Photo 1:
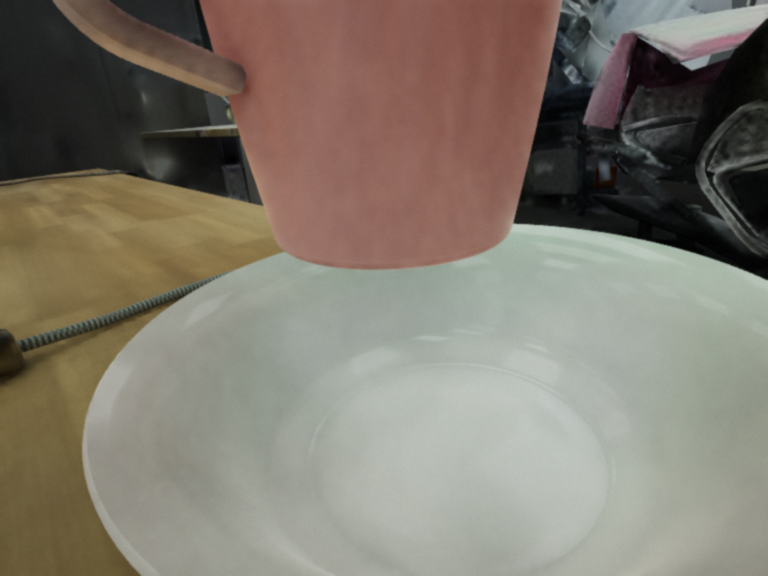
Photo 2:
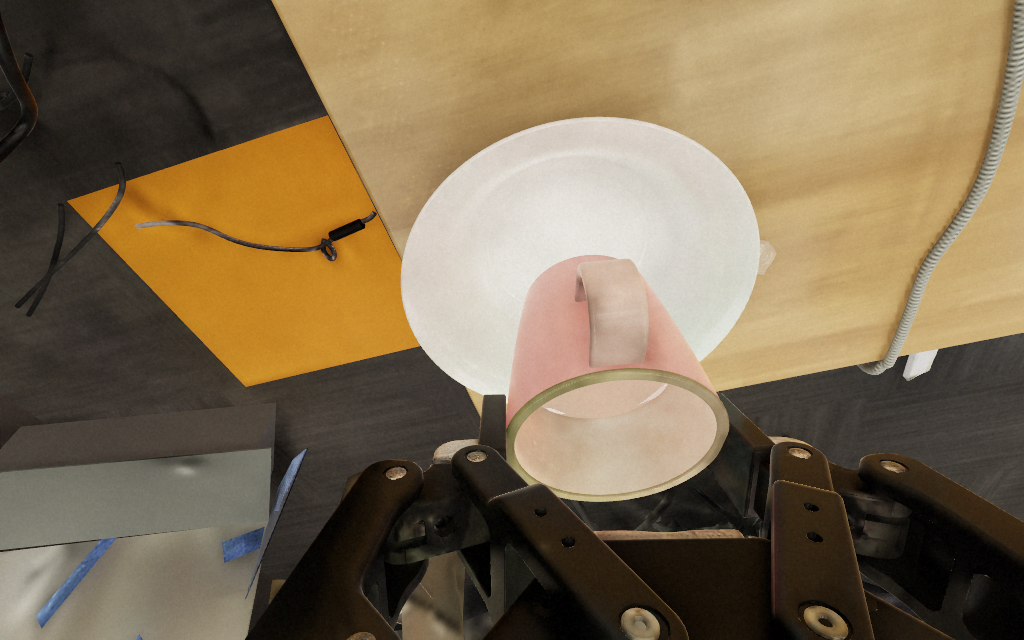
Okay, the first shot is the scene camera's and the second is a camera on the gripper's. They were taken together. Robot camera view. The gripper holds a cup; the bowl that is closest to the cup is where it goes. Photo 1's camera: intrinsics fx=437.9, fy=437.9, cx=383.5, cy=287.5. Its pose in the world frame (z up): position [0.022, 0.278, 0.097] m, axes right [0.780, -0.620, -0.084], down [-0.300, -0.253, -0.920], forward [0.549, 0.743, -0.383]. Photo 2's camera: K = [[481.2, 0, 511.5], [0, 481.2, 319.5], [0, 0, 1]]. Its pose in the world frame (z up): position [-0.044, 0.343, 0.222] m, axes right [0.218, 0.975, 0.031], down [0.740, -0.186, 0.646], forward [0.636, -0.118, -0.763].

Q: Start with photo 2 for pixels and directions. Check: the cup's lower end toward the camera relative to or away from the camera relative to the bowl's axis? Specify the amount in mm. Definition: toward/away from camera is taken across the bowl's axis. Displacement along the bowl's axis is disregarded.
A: toward, 14 mm
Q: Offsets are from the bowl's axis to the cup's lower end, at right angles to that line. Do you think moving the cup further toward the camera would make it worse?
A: Yes
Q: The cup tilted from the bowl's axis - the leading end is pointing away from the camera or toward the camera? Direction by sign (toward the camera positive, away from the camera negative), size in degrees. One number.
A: +1
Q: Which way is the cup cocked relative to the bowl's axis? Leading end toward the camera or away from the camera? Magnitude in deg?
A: toward, 1°
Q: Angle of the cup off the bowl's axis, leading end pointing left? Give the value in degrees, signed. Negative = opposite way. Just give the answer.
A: -1
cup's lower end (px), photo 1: [392, 232]
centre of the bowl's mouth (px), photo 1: [447, 305]
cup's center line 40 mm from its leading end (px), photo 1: [382, 20]
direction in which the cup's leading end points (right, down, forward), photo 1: [0.05, 0.92, 0.39]
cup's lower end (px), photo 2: [585, 304]
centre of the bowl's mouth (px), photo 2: [578, 299]
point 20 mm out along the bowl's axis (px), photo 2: [584, 328]
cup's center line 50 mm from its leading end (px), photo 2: [605, 403]
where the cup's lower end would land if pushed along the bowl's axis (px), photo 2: [578, 272]
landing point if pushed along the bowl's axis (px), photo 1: [400, 322]
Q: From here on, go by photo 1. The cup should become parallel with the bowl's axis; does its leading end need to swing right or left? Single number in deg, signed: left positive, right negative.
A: -2
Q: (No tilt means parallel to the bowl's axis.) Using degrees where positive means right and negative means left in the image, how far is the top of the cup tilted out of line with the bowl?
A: 2°
